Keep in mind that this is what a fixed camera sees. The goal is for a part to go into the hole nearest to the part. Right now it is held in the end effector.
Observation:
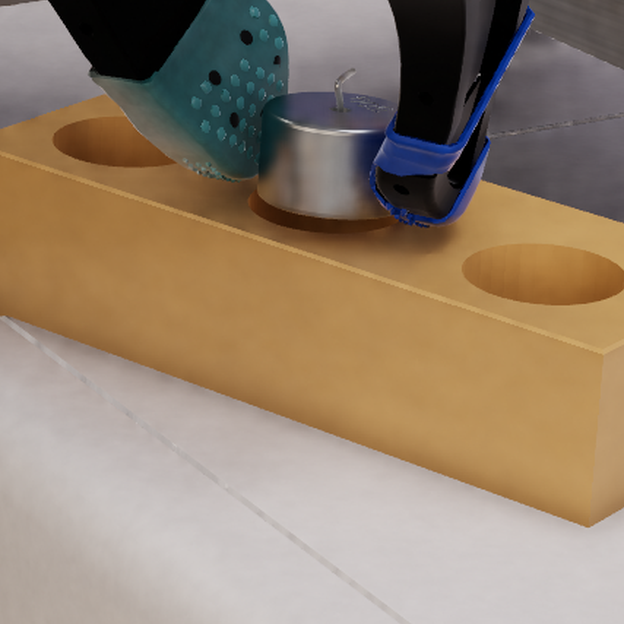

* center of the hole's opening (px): (327, 204)
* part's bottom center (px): (333, 199)
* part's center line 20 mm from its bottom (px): (343, 77)
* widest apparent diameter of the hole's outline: 159 px
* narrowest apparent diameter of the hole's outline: 55 px
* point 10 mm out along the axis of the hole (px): (330, 146)
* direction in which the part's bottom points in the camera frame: [-0.08, 0.96, 0.28]
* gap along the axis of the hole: 2 mm
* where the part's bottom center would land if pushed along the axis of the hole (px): (332, 213)

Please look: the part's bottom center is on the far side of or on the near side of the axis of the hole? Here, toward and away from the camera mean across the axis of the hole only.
near side

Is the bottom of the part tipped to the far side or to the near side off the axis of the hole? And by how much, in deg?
near side, 5 degrees

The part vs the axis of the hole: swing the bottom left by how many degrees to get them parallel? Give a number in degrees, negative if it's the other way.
-1
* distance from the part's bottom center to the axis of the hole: 4 mm
